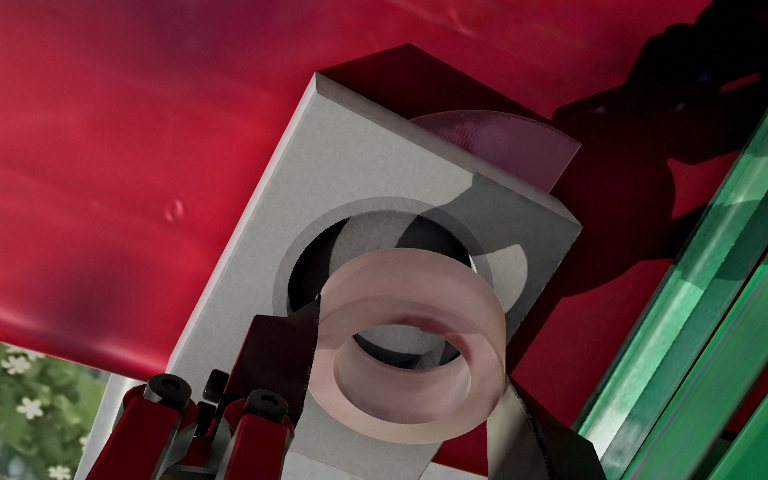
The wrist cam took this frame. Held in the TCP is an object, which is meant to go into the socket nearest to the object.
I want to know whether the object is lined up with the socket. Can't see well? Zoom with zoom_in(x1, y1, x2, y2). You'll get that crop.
zoom_in(200, 30, 650, 480)
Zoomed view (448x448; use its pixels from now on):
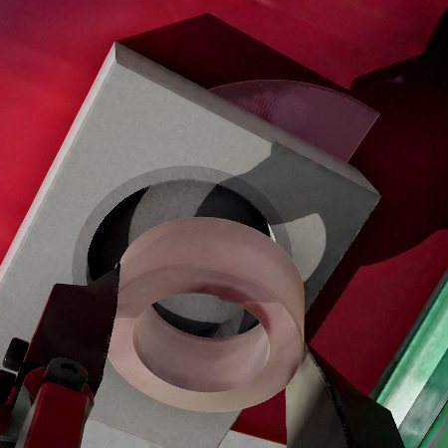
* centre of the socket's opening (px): (183, 270)
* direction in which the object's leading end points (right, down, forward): [0.13, -0.58, 0.81]
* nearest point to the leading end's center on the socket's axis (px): (187, 292)
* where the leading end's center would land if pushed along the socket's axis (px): (203, 270)
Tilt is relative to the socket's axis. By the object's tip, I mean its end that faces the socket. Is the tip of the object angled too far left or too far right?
Too far right
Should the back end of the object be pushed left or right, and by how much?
Right, 15°
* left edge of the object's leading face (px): (118, 296)
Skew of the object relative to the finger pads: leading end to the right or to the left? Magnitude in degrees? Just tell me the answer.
0°
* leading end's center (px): (209, 292)
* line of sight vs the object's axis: 42°
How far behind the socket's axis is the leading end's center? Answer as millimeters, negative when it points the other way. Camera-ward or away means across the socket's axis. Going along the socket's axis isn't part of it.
1
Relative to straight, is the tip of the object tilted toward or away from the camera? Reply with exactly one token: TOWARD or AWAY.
TOWARD
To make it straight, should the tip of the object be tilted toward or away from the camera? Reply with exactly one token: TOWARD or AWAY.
AWAY
